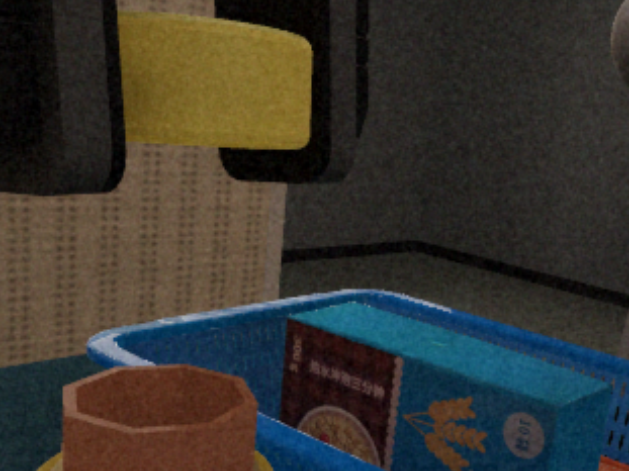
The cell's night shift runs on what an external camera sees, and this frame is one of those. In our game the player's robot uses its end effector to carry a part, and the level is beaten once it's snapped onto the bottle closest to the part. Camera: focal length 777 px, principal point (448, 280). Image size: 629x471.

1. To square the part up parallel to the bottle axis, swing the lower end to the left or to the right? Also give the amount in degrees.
Left, 2 degrees
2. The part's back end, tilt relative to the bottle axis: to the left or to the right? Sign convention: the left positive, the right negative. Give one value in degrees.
2
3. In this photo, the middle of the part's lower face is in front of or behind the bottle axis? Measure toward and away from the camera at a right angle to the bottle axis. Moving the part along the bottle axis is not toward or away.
Behind
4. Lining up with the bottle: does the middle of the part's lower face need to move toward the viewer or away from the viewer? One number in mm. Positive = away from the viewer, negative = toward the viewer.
-5
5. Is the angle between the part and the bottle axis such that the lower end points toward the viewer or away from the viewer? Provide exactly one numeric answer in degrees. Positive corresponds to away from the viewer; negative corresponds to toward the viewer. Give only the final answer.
-2
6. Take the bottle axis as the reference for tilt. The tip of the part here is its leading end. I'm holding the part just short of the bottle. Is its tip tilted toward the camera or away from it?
Toward the camera.
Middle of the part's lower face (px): (190, 142)
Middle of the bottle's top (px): (161, 394)
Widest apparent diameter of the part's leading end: 249 px
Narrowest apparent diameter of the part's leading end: 7 px
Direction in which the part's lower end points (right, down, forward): [-0.07, 0.98, 0.18]
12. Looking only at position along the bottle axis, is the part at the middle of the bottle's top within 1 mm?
No
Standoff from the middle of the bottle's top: 32 mm
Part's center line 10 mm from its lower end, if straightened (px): (194, 60)
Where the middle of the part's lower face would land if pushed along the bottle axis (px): (179, 381)
